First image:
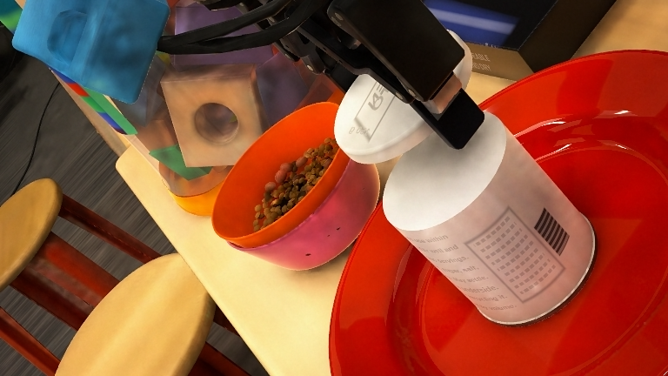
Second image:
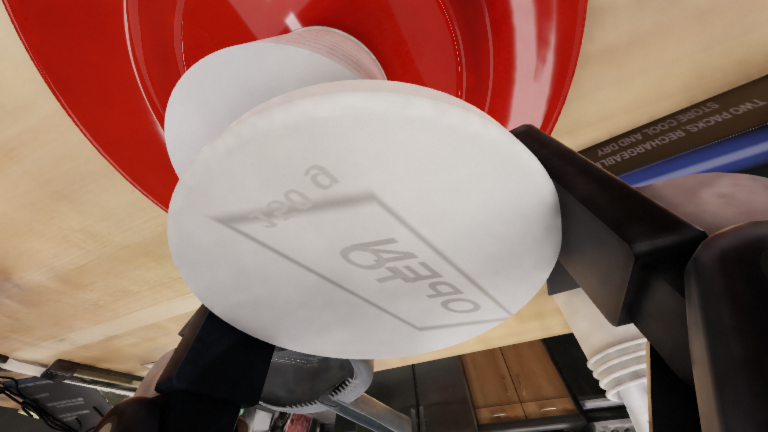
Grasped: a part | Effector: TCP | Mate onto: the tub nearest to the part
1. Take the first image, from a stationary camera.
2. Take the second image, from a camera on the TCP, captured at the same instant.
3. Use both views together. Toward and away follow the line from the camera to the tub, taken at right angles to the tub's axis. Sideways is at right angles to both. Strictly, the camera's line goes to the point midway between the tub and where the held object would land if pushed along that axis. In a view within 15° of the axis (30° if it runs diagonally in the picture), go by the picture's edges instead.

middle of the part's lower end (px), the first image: (405, 99)
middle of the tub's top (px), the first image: (442, 168)
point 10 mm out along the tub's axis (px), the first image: (430, 156)
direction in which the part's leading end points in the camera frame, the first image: [0.64, 0.58, 0.50]
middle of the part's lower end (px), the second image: (371, 259)
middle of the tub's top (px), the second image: (297, 180)
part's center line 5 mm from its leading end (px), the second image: (371, 275)
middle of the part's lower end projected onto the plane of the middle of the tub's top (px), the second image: (371, 192)
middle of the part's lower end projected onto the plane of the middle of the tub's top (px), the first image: (440, 137)
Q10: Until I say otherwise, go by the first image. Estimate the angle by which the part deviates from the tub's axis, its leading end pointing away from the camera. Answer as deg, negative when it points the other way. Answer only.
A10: +1
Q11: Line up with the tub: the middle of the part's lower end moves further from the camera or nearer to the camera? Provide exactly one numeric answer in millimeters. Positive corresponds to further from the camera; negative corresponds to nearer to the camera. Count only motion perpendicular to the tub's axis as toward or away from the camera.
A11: -22.4
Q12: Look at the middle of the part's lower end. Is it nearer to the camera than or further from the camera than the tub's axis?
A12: further
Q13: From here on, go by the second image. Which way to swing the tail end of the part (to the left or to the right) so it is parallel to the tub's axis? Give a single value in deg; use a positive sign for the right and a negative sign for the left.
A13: +1
